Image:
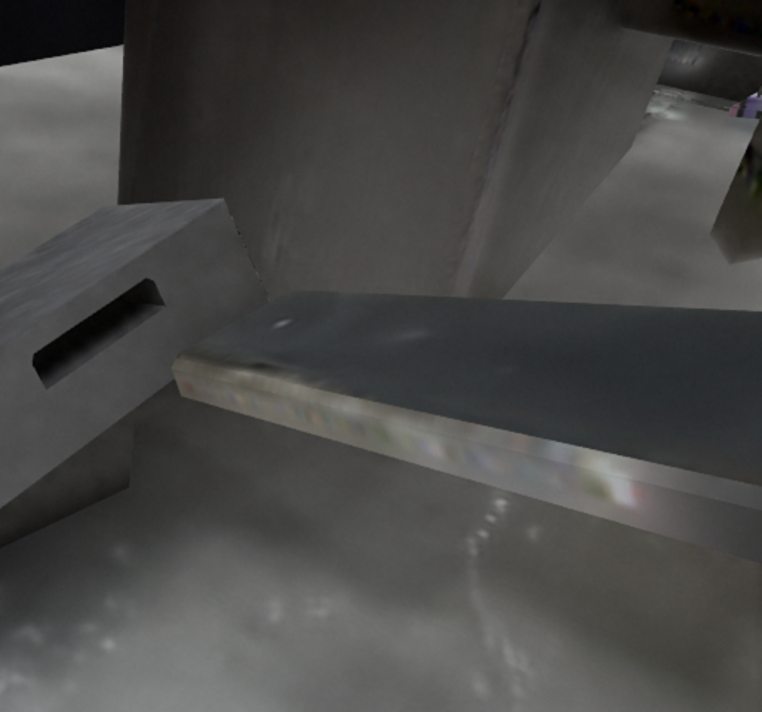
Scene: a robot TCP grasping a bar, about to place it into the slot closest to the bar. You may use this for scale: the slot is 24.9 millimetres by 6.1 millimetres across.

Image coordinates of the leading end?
(233, 339)
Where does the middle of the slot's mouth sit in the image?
(100, 330)
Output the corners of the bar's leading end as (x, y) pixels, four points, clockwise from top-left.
(162, 359), (287, 288), (298, 320), (175, 393)
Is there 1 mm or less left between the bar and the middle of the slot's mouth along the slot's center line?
No
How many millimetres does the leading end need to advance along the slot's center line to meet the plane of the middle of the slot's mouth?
29 mm
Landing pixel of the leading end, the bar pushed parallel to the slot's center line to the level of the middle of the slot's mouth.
(133, 322)
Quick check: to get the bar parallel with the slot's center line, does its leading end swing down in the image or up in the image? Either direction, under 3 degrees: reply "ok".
ok
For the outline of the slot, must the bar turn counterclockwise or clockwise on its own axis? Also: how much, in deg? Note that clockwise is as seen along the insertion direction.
7 degrees counterclockwise
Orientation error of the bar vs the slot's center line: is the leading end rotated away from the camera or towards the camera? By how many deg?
0 degrees
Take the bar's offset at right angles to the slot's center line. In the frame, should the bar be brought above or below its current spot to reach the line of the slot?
Below
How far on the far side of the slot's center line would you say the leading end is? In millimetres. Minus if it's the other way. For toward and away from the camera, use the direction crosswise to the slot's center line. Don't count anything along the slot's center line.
6
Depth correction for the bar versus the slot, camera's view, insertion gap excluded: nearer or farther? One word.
nearer
